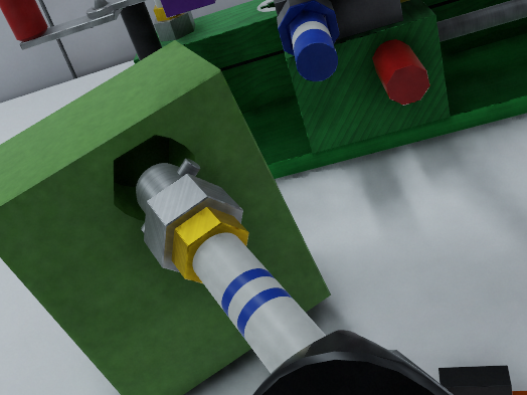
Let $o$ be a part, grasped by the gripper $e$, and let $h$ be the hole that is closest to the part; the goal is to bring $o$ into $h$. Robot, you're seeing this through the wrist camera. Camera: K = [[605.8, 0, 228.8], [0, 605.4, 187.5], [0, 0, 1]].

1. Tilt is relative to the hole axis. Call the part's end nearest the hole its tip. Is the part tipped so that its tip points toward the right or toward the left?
Its tip points toward the left.
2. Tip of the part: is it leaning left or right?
Left.
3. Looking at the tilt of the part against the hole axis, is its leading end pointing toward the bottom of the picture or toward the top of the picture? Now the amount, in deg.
9 deg up
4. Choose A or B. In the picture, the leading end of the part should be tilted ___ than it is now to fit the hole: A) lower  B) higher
A
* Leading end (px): (158, 184)
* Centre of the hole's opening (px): (154, 179)
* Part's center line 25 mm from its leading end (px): (198, 232)
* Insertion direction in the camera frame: [-0.36, -0.39, 0.85]
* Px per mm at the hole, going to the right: 3.4
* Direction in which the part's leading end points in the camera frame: [-0.49, -0.50, 0.72]
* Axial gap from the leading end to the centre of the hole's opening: 3.2 mm
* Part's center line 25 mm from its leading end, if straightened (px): (184, 222)
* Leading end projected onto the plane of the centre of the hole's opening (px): (155, 180)
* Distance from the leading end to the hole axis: 0.3 mm
